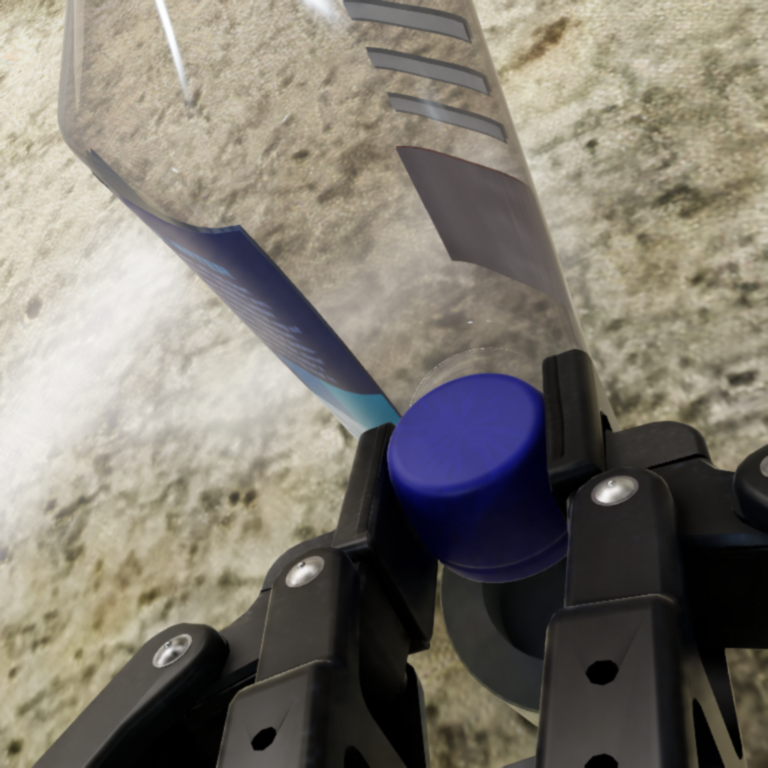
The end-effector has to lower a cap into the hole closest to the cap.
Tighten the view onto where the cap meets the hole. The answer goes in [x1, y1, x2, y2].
[408, 350, 768, 710]
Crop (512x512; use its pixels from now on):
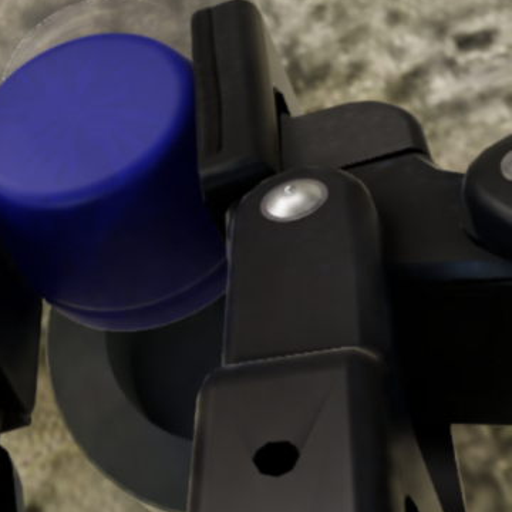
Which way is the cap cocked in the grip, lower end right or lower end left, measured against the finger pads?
left
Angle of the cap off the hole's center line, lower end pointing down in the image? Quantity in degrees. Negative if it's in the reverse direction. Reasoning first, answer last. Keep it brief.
Lower end at (147, 231)
20 mm back along its center line: (91, 121)
If it were straight, that would be at (98, 159)
The difference has a component of 42.8 px up in the image
At about 7.98 px/mm, that's 42.8 / 7.98 = 5.4 mm
Its rear end leans asin(5.4 / 20) = 16° that way, so its lower end points down in the image
Final answer: 16
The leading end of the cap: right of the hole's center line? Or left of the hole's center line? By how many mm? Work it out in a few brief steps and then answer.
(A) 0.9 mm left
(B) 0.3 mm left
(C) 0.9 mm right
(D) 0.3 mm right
Lower end at (147, 231), hole at (214, 327)
Gap along the axis ≈ 32.5 mm
Pushed straight in, it lands at (207, 318)
Its miss has a component of 6.4 px left
Scale that way ≈ 6.97 px/mm
Offset = 6.4 / 6.97 = 0.9 mm
Final answer: A
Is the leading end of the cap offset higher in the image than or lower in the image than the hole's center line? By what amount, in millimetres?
higher, 1.5 mm
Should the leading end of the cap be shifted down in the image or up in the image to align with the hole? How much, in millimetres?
down, 1.5 mm
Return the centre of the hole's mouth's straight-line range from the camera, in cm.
17.0 cm
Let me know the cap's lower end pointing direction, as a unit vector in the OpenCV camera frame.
[0.41, 0.71, 0.58]
